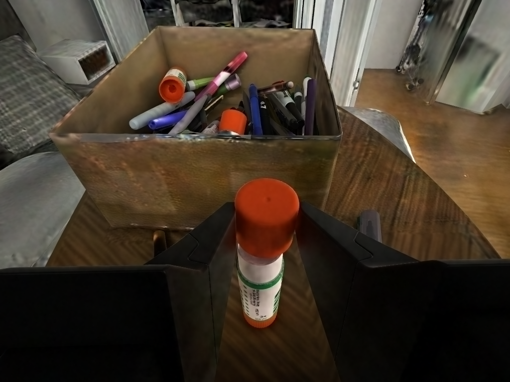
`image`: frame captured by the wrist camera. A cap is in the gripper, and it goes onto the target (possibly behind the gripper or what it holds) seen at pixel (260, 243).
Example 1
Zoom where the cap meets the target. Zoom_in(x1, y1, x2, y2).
zoom_in(220, 180, 350, 310)
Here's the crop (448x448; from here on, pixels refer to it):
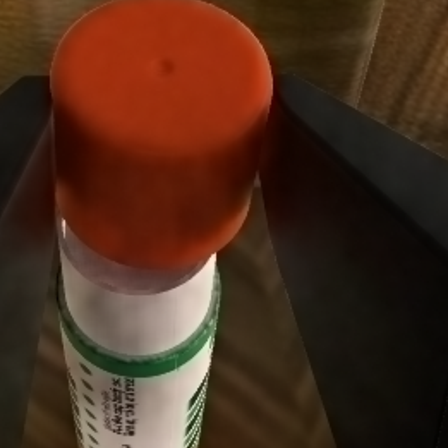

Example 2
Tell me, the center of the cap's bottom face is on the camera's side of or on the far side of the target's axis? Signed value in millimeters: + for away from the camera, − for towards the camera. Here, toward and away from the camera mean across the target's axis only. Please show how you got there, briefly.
Leading end at [152, 182], target at [138, 219]
Gap along the axis ≈ 10.3 mm
Pushed straight on, it lands at [151, 222]
Its miss has a component of 2.6 px towards the camera
Scale that way ≈ 6.24 px/mm
Offset = 2.6 / 6.24 = 0.4 mm
So: -0.4

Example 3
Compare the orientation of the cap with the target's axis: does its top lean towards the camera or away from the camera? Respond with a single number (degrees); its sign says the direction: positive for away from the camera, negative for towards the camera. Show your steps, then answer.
Leading end at [152, 182]
20 mm back along its center line: [160, 83]
If it were straight, that would be at [155, 86]
The difference has a component of 3.0 px away from the camera
At about 6.72 px/mm, that's 3.0 / 6.72 = 0.4 mm
Its top leans asin(0.4 / 20) = 1° that way, so its leading end points towards the camera
So: 1
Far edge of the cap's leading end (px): [153, 106]
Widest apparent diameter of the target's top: 163 px
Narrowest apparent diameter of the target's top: 143 px
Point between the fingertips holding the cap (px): [153, 115]
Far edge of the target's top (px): [139, 152]
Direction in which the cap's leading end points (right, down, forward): [-0.02, 0.69, 0.73]
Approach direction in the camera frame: [0.01, 0.67, 0.74]
